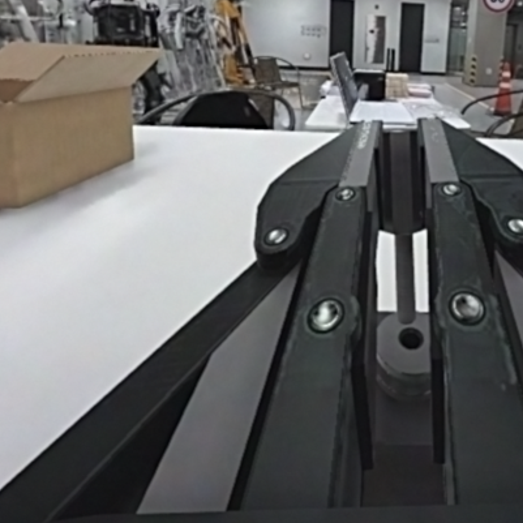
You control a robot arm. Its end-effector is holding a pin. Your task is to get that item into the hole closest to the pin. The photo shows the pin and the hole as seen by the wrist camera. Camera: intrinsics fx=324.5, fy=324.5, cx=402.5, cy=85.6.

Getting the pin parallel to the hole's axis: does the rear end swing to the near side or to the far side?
near side
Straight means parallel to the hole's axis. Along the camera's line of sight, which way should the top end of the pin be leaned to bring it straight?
Toward the camera
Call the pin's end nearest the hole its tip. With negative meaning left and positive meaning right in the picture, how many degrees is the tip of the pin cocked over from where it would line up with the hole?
6°
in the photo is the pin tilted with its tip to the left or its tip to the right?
right
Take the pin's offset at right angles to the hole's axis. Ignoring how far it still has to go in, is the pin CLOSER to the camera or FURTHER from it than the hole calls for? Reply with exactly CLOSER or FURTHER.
CLOSER
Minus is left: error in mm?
-1.7 mm
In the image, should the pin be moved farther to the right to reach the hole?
Yes
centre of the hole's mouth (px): (411, 338)
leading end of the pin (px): (406, 320)
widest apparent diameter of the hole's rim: 22 px
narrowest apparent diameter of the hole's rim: 19 px
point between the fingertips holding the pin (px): (401, 159)
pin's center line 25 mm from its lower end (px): (403, 231)
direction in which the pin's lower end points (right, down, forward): [0.04, 0.99, -0.16]
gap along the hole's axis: 14.8 mm
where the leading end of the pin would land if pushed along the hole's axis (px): (404, 364)
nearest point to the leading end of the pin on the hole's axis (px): (413, 297)
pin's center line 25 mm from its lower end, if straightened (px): (411, 242)
